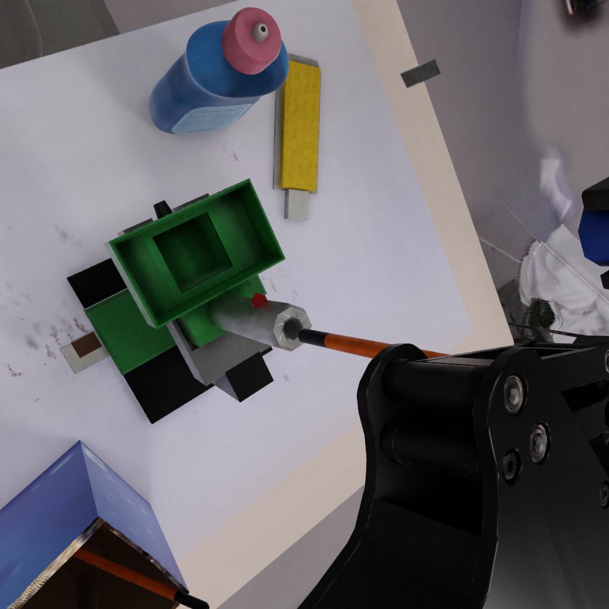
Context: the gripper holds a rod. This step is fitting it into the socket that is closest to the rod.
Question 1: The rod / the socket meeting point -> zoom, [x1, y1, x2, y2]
[260, 280, 360, 380]
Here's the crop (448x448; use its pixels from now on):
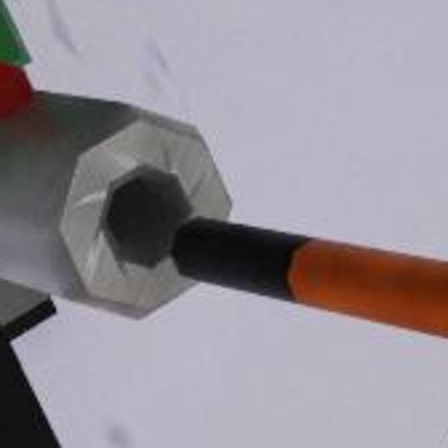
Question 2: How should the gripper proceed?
Move the rod 2 mm up in the image and 3 mm closer to the camera. Then guide it straight in.
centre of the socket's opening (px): (147, 216)
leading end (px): (186, 246)
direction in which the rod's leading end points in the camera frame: [-0.50, -0.05, 0.87]
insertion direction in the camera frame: [-0.47, -0.07, 0.88]
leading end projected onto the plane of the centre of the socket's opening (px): (163, 240)
